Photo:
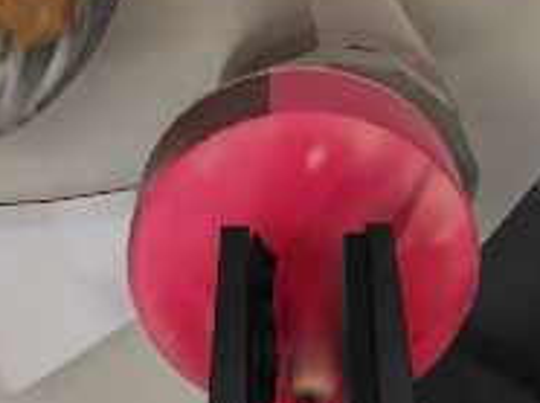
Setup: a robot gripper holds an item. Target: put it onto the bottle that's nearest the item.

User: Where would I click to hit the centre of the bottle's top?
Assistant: (347, 192)
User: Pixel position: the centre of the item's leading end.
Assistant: (300, 226)
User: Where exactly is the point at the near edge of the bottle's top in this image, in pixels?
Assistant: (328, 64)
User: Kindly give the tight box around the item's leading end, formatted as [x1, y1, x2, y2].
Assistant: [135, 66, 462, 365]
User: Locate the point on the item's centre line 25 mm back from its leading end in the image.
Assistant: (304, 284)
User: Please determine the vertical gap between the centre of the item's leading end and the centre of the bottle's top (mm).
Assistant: 16.8 mm
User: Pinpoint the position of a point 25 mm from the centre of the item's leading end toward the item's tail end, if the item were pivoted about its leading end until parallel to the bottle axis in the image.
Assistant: (304, 284)
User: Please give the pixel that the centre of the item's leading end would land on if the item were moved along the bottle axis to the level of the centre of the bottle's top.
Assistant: (297, 194)
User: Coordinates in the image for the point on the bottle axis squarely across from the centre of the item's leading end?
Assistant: (354, 223)
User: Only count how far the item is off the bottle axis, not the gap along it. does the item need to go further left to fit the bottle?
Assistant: no
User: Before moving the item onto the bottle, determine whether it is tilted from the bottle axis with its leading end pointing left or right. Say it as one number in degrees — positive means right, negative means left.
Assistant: +0.3
